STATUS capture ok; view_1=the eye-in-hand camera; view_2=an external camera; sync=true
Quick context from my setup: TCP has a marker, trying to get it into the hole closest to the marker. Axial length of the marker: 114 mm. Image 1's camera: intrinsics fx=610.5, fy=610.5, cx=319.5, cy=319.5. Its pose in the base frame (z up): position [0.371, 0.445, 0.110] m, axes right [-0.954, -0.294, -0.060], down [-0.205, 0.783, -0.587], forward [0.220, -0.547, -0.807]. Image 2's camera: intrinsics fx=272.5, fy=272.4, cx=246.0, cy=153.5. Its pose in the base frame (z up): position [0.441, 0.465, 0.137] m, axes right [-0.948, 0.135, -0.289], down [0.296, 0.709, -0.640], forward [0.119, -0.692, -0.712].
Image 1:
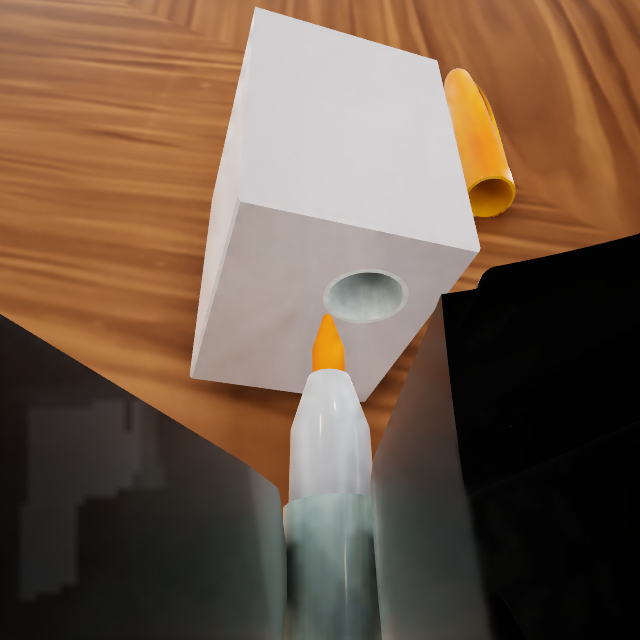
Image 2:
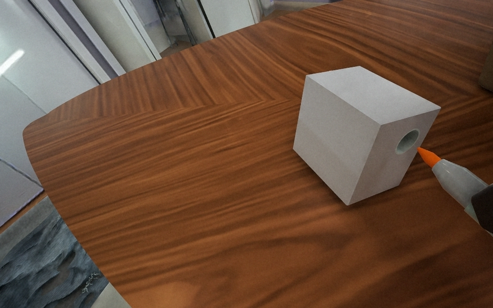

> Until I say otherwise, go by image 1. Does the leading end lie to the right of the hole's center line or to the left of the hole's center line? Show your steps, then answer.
Leading end at [327, 313], hole at [365, 297]
Gap along the axis ≈ 8.8 mm
Pushed straight in, it lands at [326, 265]
Its miss has a component of 37.7 px to the left
Scale that way ≈ 6.62 px/mm
Offset = 37.7 / 6.62 = 5.7 mm
So: Left
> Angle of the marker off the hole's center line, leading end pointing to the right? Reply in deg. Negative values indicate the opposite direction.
1
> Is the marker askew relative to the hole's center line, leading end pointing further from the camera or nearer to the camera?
Nearer
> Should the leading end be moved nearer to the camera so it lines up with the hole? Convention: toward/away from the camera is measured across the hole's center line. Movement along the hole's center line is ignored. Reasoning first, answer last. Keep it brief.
Image 1: leading end at [327, 313], hole at [365, 297]
Image 2: leading end at [417, 147], hole at [407, 141]
Let g be the gap along the axis, d the offset away from image 1's camera, and s the offset to the right in image 1
s ≈ -5.7 mm
In image 1 it looks 1.7 mm out along the axis: 0.79 g + 0.61 d + 0.02 s = 1.7
In image 2 it looks -0.2 mm across the axis (down is positive): 0.59 d - 0.81 s = -0.2
Solving: g = 8.6 mm, d = -8.2 mm
So: No
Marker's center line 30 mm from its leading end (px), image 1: [331, 544]
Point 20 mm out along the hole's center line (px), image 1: [374, 412]
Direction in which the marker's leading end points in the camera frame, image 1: [-0.01, -0.89, 0.45]
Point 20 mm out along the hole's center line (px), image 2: [450, 170]
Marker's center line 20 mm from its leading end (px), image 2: [463, 185]
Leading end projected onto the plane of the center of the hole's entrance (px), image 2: [399, 135]
